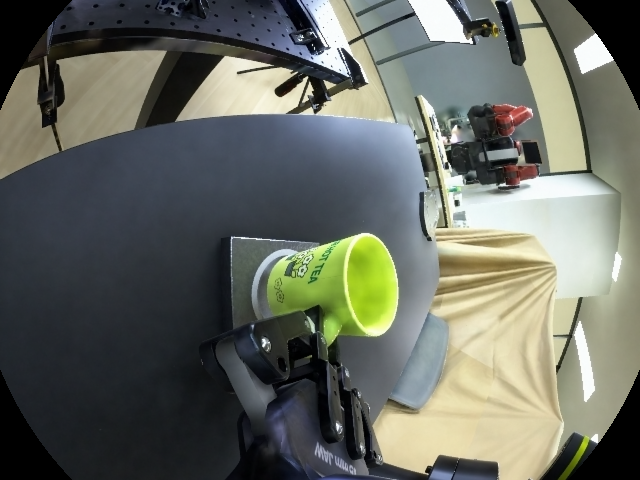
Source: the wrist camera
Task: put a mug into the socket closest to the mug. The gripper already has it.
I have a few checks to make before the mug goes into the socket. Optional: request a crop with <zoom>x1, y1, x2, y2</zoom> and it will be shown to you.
<zoom>230, 210, 420, 400</zoom>
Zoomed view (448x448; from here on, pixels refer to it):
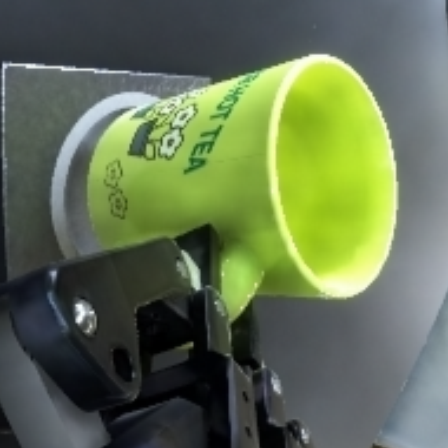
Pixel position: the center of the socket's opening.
(136, 194)
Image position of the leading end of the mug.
(161, 195)
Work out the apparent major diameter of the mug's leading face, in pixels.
180
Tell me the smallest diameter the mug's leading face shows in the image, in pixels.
136
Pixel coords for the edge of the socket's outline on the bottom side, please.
(125, 280)
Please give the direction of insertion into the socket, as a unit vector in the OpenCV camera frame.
[-0.77, 0.06, 0.64]
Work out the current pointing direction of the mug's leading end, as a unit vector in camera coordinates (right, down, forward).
[-0.73, 0.22, 0.65]
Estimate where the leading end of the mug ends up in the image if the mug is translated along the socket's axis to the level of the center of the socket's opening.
(134, 192)
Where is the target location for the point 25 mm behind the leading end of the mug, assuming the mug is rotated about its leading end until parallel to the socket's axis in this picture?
(203, 200)
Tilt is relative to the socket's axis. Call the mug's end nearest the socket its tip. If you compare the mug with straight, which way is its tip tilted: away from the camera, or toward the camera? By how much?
Away from the camera, 4 degrees
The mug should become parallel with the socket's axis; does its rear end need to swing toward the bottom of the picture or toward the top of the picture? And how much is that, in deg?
9° down
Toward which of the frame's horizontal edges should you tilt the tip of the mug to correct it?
Toward the top edge
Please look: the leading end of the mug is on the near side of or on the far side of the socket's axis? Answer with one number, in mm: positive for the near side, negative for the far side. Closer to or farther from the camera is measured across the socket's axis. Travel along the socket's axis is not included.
1.1
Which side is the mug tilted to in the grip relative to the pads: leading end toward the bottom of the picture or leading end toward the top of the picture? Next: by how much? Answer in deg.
0°
